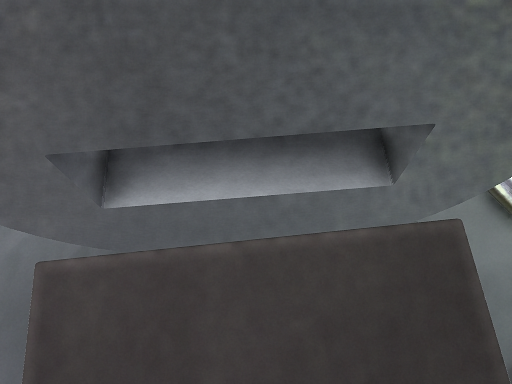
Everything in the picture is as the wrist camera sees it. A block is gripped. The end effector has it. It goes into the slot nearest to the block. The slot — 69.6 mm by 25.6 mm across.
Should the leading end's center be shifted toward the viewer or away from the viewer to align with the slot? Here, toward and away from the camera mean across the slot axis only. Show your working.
Leading end at x=251, y=254, slot at x=244, y=172
Gap along the axis ≈ 17.1 mm
Pushed straight in, it lands at x=245, y=174
Its miss has a component of 1.7 px away from the viewer
Scale that way ≈ 2.2 px/mm
Offset = 1.7 / 2.2 = 0.8 mm
Answer: Toward

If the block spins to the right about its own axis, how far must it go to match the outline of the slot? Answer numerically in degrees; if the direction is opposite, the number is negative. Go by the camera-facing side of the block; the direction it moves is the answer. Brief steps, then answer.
Across its leading end, its midline runs from x=71, y=272 to x=432, y=235
Matched to the slot, that would run from x=70, y=272 to x=431, y=236
So it's rolled about 1° to the left
Answer: +1

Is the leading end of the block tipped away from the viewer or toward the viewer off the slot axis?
Toward
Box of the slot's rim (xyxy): [43, 123, 436, 208]
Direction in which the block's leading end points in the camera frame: [-0.09, -0.93, 0.35]
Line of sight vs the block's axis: 79°
